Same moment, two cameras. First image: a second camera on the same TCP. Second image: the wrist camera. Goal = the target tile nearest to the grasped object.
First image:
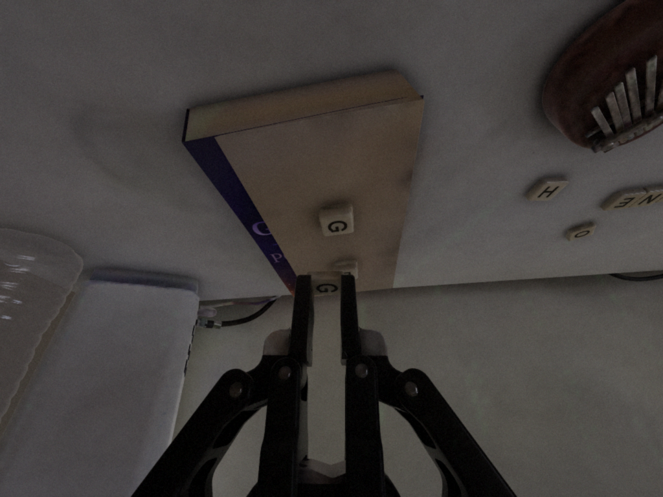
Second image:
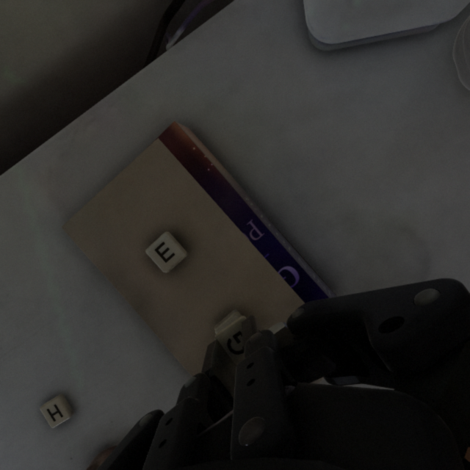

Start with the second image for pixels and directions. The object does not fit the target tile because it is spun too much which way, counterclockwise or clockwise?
clockwise
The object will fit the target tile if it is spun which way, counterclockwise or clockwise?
counterclockwise
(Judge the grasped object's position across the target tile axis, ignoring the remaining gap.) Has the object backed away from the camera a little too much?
No
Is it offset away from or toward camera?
Toward
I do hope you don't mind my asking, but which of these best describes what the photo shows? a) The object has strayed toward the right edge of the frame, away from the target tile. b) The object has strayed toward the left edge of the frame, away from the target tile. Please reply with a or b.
a
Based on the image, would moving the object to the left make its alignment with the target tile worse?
No
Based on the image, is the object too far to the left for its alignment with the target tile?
No
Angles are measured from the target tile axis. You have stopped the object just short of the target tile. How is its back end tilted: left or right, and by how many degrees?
Right, 4°
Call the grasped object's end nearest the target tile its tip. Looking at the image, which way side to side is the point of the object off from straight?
Left
